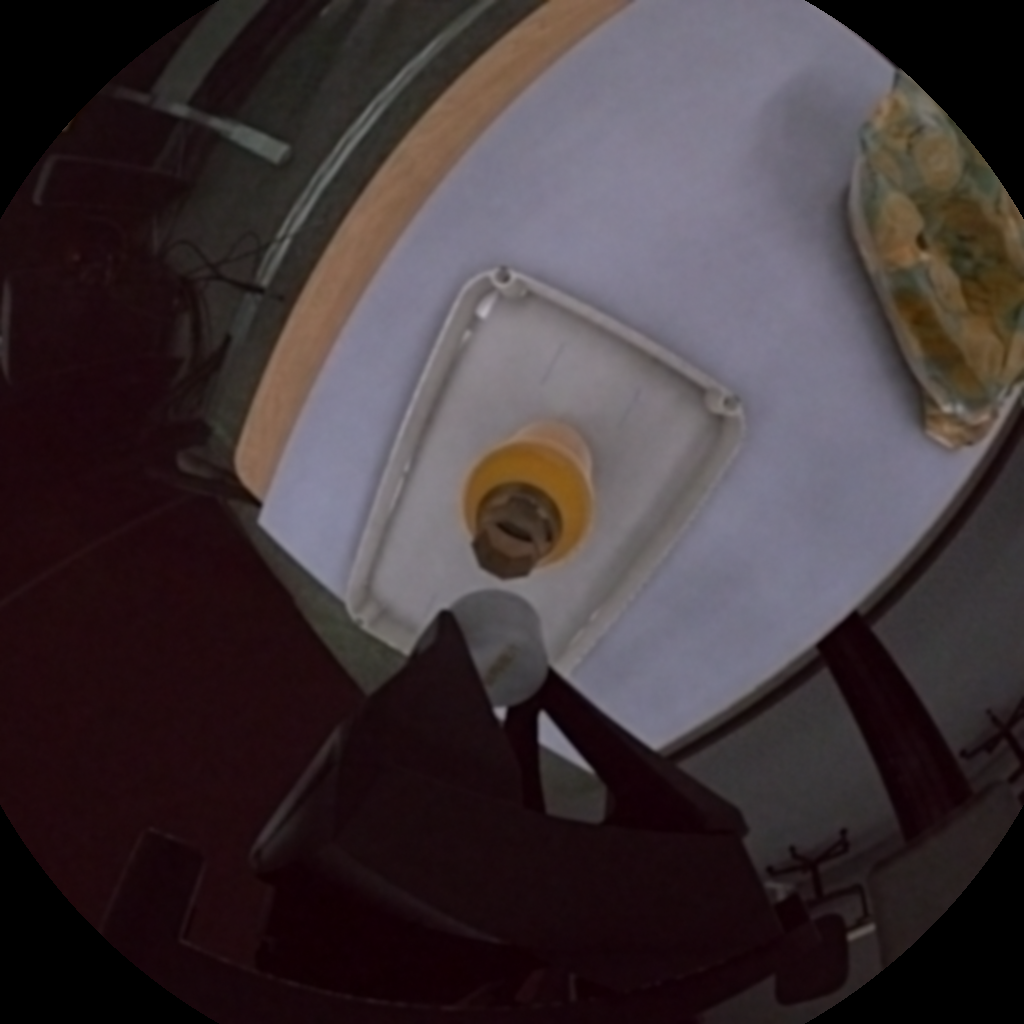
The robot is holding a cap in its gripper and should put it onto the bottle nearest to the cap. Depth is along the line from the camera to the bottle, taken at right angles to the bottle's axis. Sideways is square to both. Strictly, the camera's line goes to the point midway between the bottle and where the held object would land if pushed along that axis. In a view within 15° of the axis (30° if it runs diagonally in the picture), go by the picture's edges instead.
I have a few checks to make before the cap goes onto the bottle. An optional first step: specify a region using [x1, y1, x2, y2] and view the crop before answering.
[350, 450, 610, 710]
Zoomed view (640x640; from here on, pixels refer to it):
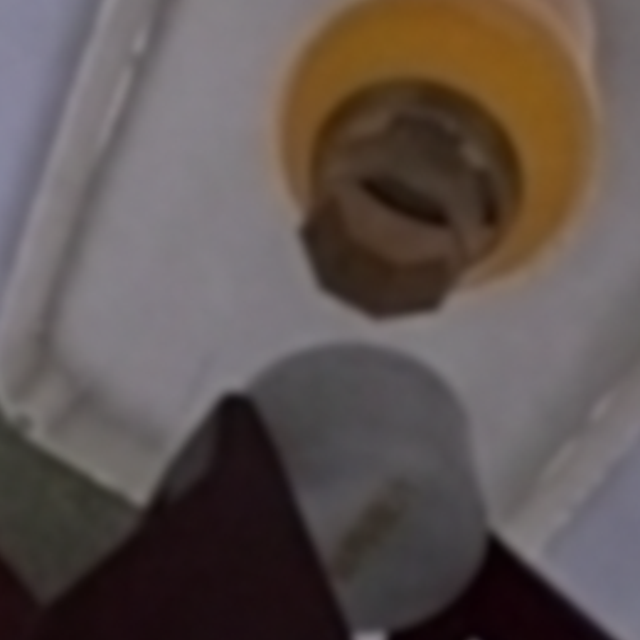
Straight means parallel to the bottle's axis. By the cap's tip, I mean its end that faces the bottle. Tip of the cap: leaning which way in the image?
Left
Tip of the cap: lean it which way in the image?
Right
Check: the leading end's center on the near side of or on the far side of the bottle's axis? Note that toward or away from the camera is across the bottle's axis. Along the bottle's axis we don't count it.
Far side
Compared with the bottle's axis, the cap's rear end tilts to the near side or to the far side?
Near side
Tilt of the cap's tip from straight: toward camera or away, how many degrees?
Away, 7.9°
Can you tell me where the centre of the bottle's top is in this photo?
(382, 246)
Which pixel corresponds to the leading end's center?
(347, 447)
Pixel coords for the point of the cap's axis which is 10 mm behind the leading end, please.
(350, 497)
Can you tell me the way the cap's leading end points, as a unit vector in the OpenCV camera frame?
[-0.08, -0.34, 0.94]
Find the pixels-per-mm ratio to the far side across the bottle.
6.0
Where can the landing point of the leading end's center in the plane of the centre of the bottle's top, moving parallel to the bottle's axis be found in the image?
(397, 323)
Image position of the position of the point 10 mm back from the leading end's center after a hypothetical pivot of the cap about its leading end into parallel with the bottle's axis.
(325, 498)
